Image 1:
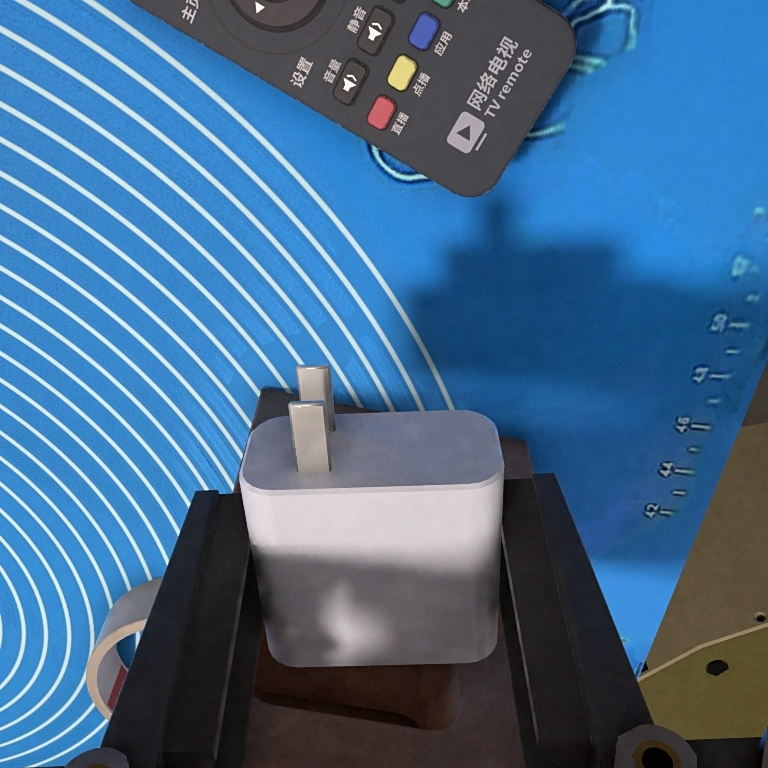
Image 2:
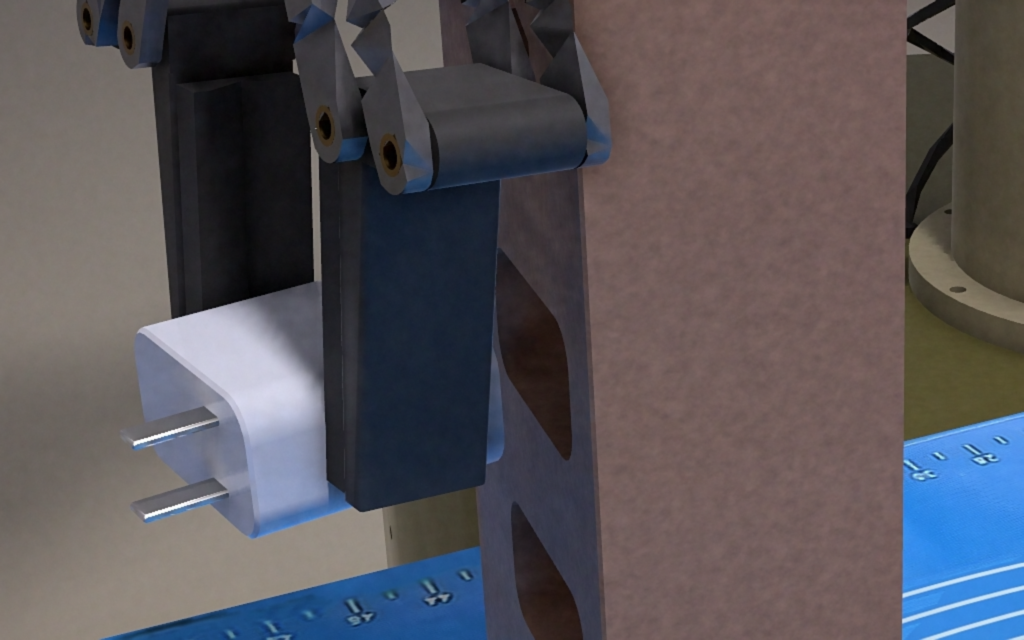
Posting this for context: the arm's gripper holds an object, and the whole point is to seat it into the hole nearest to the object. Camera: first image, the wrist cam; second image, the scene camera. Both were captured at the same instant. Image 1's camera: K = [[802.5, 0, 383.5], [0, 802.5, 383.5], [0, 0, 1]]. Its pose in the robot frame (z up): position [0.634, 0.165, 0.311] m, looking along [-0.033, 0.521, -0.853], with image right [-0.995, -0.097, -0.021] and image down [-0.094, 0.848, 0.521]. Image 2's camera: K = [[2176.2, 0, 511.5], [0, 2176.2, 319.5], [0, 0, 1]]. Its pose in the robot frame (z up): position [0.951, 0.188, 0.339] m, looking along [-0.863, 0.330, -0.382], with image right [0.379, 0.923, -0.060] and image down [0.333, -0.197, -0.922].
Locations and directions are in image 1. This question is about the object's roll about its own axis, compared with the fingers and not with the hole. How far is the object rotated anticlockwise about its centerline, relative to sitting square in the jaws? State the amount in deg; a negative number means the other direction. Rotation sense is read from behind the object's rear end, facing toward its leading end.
-1
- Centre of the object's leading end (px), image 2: (433, 360)
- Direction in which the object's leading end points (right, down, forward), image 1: [0.05, 0.86, 0.52]
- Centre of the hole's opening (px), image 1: (354, 667)

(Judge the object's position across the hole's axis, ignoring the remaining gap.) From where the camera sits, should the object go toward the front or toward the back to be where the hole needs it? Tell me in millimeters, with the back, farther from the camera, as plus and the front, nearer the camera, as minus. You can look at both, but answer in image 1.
-0.7 mm

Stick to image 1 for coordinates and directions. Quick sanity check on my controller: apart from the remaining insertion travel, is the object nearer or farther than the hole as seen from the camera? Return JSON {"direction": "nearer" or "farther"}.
{"direction": "farther"}
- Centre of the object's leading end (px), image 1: (382, 618)
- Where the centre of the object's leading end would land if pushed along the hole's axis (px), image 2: (527, 345)
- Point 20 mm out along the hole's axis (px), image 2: (418, 368)
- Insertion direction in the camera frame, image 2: [0.96, -0.15, 0.21]
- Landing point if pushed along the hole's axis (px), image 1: (366, 669)

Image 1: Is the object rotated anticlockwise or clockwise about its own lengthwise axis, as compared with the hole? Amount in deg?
Anticlockwise, 1°
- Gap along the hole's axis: 16.8 mm

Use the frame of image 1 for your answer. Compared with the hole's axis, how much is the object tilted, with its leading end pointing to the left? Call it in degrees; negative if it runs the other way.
-15

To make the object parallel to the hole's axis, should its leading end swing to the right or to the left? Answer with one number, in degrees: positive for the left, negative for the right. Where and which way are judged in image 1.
+15
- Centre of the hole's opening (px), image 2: (530, 349)
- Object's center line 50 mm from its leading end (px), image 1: (370, 426)
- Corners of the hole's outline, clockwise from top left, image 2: (491, 235), (566, 331), (574, 474), (500, 365)
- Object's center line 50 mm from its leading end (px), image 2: (164, 438)

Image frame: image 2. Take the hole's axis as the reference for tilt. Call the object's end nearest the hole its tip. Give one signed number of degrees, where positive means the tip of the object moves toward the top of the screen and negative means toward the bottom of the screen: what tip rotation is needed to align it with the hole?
-7
